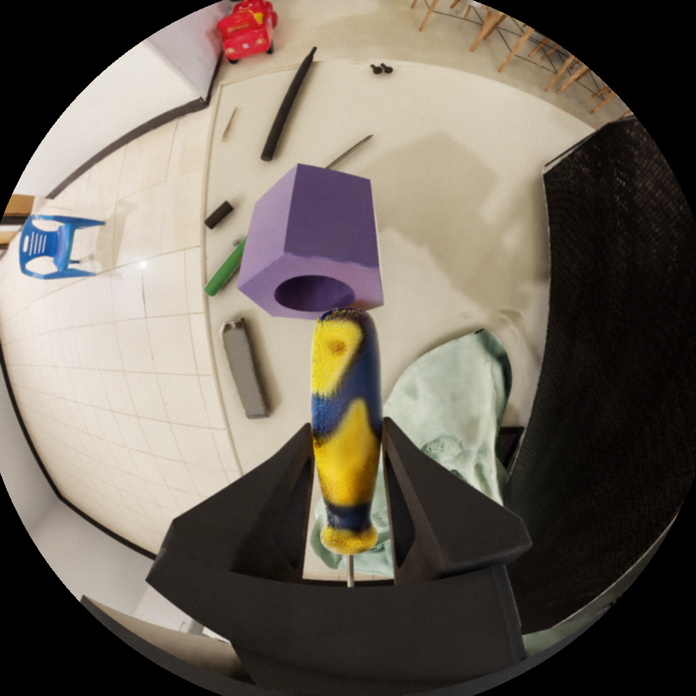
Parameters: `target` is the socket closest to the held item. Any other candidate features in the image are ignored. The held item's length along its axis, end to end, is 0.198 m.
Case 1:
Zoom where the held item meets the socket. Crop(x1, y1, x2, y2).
crop(110, 170, 530, 590)
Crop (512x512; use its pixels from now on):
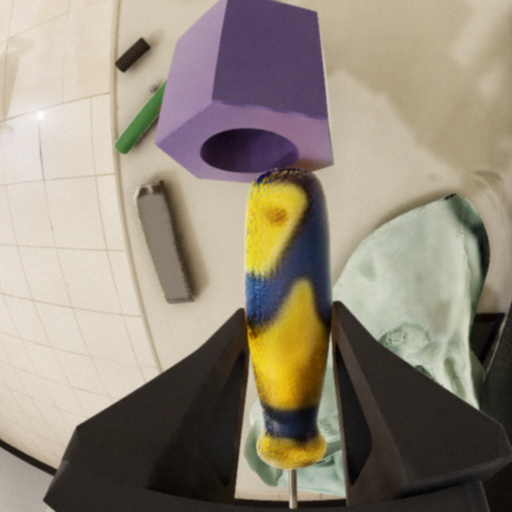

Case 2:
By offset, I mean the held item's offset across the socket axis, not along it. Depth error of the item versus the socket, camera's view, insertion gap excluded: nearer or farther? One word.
farther

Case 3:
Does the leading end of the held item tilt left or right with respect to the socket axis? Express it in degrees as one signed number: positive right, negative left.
0

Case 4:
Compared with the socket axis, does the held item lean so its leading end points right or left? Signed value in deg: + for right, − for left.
0

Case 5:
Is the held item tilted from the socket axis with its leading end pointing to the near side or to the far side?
near side
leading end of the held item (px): (286, 174)
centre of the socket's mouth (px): (249, 154)
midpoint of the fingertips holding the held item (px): (289, 317)
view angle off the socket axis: 64°
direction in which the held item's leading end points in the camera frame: [-0.02, -0.98, 0.17]
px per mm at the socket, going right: 3.1
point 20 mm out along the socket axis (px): (247, 213)
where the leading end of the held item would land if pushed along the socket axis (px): (286, 171)
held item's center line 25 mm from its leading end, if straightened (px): (287, 241)
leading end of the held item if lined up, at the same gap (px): (249, 157)
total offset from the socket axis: 19 mm
